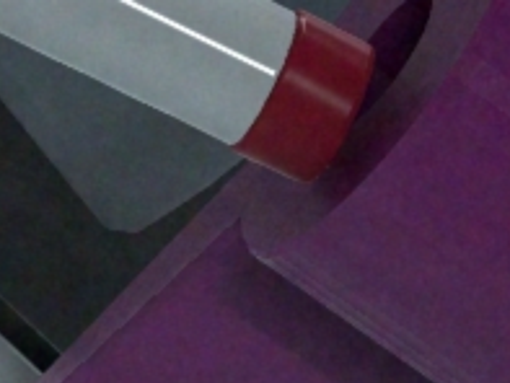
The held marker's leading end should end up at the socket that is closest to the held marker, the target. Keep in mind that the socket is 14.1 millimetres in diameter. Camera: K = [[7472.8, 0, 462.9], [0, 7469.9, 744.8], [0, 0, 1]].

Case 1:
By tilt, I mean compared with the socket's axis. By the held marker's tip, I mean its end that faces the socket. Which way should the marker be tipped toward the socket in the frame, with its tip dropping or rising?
dropping
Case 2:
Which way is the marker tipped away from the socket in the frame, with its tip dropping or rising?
rising
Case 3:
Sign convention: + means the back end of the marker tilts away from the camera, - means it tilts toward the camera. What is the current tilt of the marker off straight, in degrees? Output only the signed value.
+5
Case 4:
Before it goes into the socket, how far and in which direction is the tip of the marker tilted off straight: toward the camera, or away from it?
5° toward the camera
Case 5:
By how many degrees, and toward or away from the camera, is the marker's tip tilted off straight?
5 degrees, toward the camera.
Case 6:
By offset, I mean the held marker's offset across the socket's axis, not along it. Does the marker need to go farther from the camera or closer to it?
Farther from the camera, by 7 mm.
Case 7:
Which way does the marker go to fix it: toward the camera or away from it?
Away from the camera, 7 mm.
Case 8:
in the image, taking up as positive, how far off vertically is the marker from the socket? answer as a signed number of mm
-6 mm
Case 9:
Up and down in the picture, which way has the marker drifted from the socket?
Down
